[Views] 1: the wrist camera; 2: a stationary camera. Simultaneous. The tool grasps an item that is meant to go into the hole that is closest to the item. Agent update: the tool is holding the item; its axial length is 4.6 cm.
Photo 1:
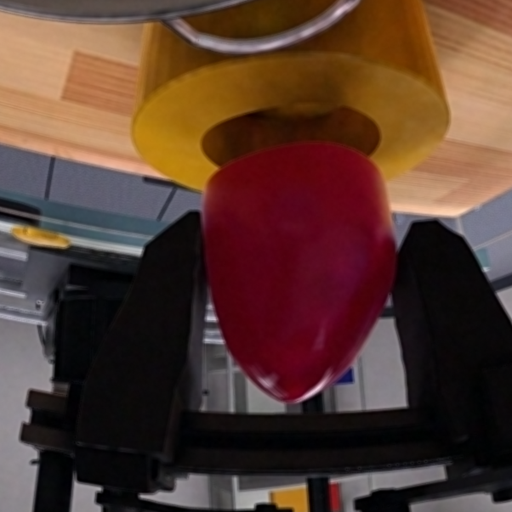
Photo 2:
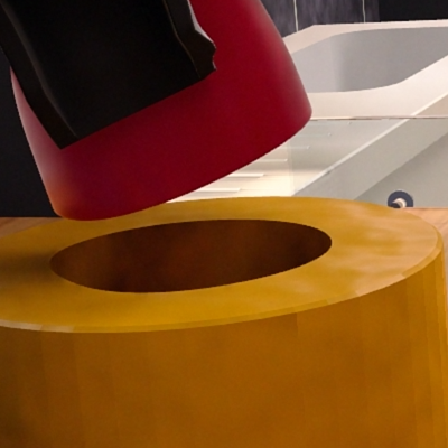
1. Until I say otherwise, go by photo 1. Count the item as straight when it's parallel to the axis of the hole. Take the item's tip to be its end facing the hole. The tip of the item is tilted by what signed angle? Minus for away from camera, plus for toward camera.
-17°
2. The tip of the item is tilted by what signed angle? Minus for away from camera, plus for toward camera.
-17°
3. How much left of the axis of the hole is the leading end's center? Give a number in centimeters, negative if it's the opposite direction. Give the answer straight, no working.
-0.02
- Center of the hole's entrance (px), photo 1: [291, 147]
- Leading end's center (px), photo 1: [295, 201]
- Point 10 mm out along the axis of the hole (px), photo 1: [294, 185]
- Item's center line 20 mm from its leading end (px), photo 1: [300, 276]
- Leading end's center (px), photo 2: [180, 163]
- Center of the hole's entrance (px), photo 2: [187, 252]
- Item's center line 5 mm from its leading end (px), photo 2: [167, 132]
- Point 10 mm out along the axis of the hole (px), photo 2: [180, 188]
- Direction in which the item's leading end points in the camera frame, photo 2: [0.37, 0.90, 0.23]
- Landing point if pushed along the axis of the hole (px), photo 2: [189, 252]
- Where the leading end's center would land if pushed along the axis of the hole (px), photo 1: [292, 148]
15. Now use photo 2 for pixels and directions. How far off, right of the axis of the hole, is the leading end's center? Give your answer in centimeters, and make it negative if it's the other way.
0.03
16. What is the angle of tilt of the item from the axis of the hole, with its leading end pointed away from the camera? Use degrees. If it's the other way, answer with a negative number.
2
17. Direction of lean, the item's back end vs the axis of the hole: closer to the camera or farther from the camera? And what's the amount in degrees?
2° closer
